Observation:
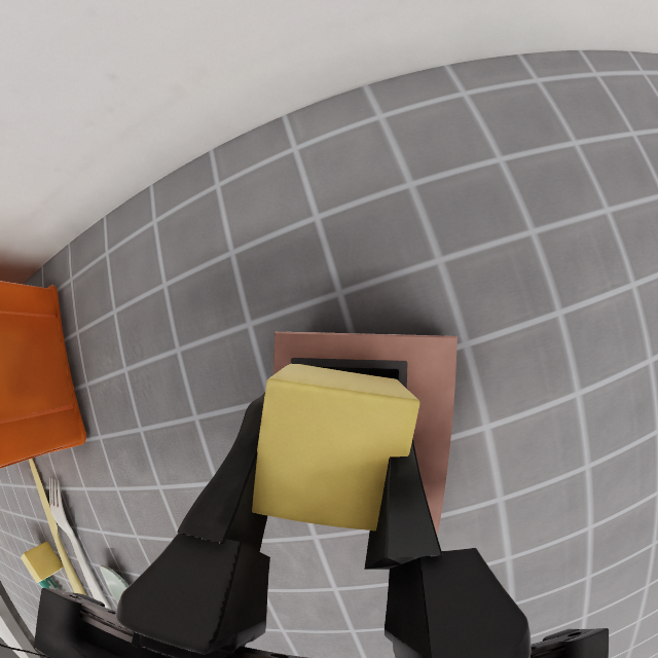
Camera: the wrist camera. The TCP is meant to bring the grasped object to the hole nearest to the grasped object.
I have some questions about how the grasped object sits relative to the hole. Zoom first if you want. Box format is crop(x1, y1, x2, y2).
crop(240, 340, 450, 550)
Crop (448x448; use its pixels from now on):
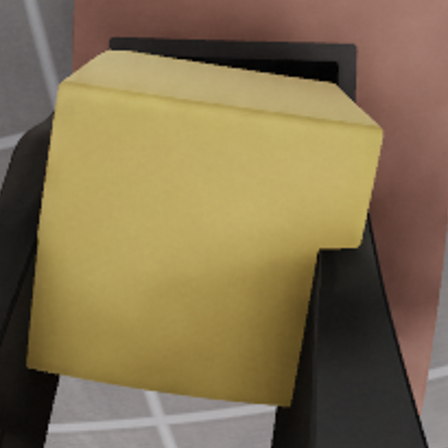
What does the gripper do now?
Tilt the grasped object's back end 12° left, pivoting on its leading end. Twist it 8° counterclockwise, as seen from its back end. Move the grasped object 2 mm right. Then push it straight in.
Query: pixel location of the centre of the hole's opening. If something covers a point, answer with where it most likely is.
[224, 165]
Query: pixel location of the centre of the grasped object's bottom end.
[202, 176]
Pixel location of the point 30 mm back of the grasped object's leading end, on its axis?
[194, 247]
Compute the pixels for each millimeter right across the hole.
6.0
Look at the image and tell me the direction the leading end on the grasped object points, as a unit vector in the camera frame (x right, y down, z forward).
[0.05, 0.01, 1.00]
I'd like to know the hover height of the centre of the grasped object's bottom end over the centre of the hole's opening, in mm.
9 mm
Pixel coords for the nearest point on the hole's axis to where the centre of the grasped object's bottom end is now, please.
[212, 179]
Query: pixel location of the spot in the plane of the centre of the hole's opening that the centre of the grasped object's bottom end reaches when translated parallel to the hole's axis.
[215, 163]
